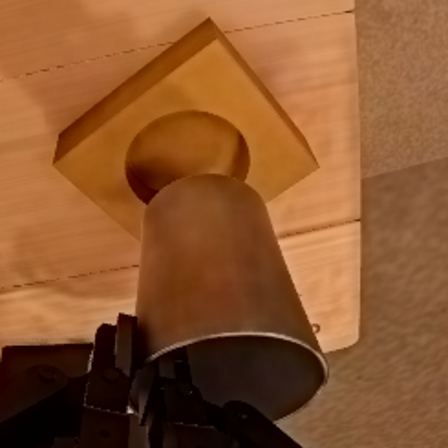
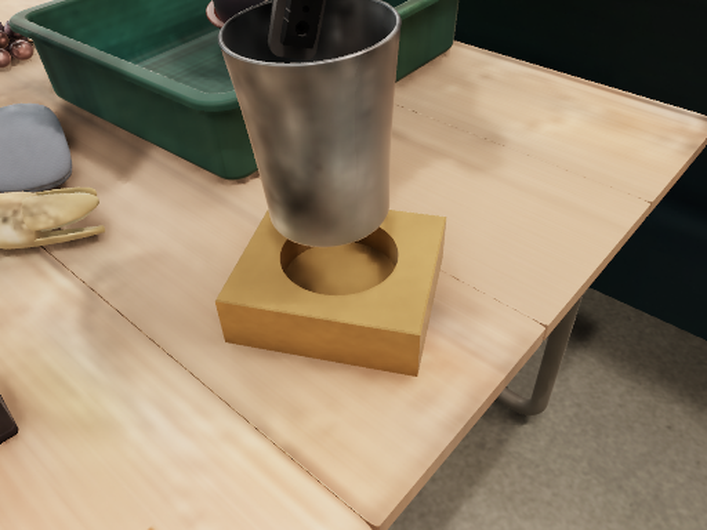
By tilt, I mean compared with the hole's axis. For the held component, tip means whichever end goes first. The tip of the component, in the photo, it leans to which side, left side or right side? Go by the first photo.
right
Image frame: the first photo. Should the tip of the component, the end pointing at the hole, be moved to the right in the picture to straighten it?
No
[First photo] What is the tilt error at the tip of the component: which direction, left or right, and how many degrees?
Right, 1.6°
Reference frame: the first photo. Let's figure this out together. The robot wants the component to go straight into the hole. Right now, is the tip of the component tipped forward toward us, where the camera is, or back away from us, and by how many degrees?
Forward toward us, 2.2 degrees.
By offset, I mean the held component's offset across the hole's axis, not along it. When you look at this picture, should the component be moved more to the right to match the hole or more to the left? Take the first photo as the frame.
left
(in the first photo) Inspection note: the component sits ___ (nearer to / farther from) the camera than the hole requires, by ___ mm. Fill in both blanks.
Farther from, 8.2 mm
